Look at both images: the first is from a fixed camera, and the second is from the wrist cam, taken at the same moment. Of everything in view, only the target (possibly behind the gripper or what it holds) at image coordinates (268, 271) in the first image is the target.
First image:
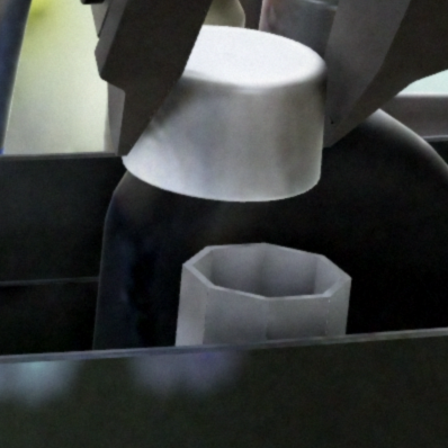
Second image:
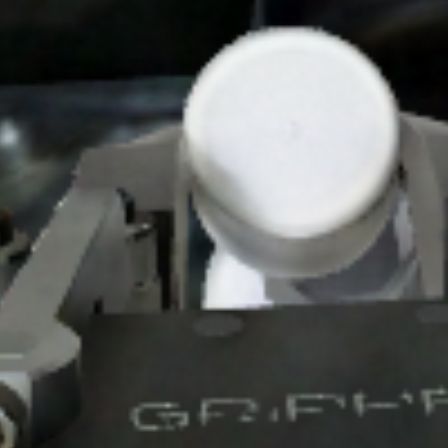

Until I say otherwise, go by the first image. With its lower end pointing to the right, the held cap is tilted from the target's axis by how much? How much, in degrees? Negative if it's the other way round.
+0.4

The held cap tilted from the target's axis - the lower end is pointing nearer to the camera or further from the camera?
Further

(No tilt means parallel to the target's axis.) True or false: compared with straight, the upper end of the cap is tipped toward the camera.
True

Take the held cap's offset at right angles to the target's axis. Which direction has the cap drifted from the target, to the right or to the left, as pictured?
It has drifted to the left.

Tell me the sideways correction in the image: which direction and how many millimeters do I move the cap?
Right, 9 mm

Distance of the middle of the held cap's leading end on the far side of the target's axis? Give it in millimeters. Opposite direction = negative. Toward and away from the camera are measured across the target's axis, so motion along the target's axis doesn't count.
-1
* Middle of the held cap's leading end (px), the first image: [221, 167]
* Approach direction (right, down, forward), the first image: [-0.09, 0.94, 0.32]
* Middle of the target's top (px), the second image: [342, 227]
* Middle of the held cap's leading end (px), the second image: [292, 174]
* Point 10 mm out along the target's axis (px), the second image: [346, 205]
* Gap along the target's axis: 17 mm
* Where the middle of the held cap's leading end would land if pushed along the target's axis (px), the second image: [287, 213]
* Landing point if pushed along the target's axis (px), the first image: [211, 266]
